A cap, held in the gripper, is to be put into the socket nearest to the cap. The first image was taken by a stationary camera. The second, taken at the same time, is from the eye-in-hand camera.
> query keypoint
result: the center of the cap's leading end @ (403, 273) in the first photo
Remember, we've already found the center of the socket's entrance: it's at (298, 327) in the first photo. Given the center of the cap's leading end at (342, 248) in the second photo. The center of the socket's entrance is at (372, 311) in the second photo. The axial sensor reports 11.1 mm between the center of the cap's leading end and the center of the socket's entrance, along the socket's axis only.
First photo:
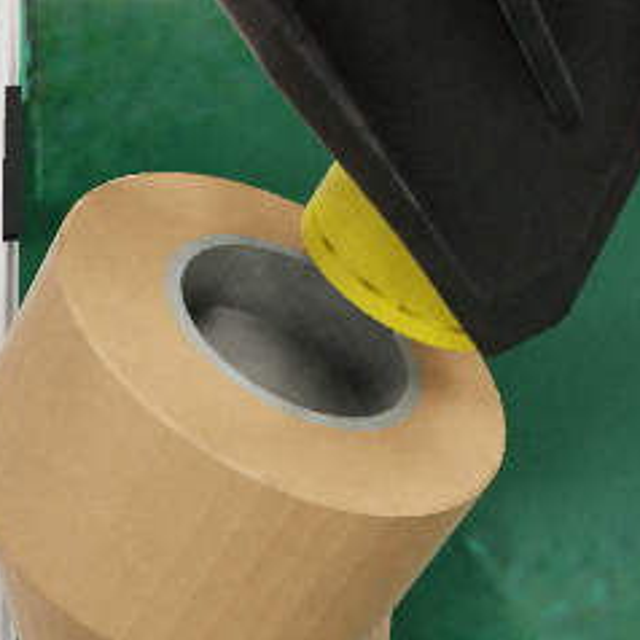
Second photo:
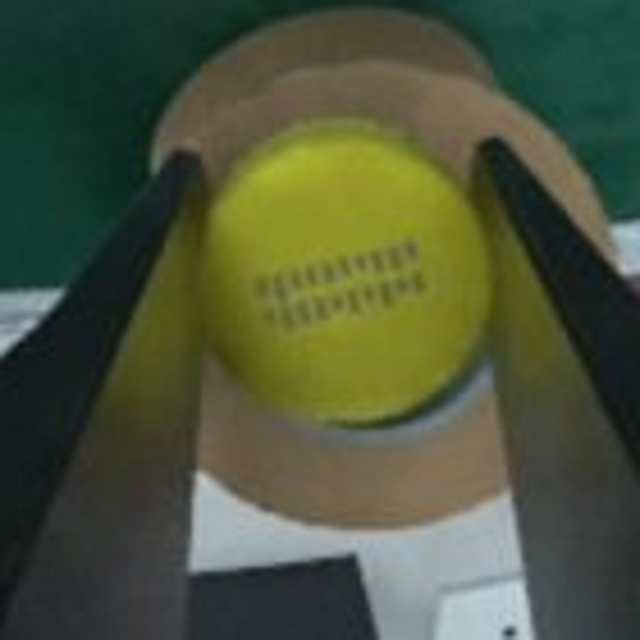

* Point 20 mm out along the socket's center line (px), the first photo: (368, 214)
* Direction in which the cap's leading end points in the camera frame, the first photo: [-0.52, 0.73, 0.44]
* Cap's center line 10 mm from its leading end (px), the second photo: (342, 266)
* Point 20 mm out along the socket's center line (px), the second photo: (381, 358)
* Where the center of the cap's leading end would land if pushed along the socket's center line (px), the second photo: (340, 230)
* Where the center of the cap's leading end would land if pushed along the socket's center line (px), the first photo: (364, 331)

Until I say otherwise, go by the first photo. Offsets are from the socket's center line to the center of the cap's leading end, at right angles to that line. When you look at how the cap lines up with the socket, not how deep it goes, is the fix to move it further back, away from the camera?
No

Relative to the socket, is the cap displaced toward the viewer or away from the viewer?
Away from the viewer

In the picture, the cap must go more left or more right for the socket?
More left
